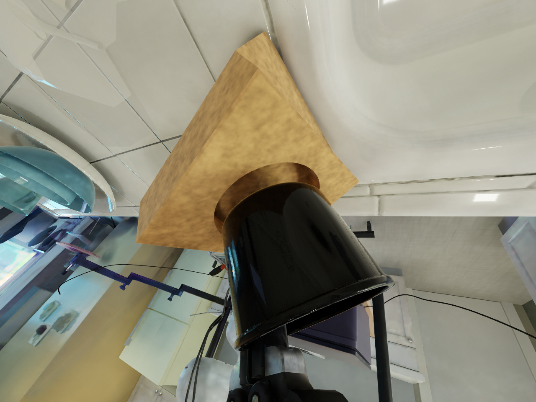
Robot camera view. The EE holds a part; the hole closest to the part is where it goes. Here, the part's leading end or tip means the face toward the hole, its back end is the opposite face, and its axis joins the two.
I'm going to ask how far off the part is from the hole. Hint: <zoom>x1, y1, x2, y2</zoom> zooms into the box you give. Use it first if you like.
<zoom>80, 70, 370, 360</zoom>
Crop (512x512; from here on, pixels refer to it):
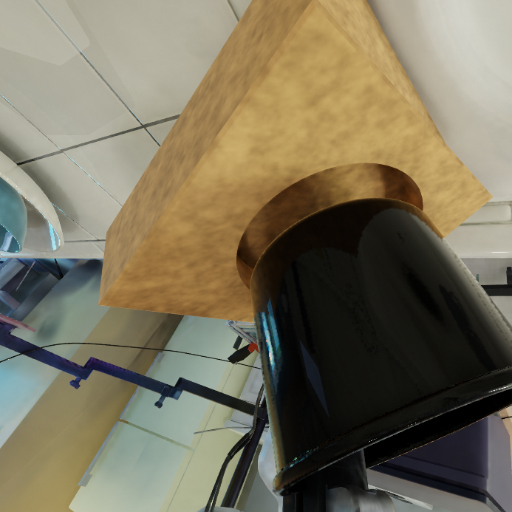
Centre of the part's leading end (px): [342, 261]
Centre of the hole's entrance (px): [336, 245]
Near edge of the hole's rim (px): [303, 178]
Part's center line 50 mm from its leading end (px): [400, 397]
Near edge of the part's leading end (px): [315, 207]
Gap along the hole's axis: 8.0 mm
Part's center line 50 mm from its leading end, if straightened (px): [407, 393]
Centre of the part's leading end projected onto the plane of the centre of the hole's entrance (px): [334, 246]
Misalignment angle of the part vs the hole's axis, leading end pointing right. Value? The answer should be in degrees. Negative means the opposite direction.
3
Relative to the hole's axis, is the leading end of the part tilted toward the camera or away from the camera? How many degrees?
Toward, 1 deg
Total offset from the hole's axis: 0.6 mm
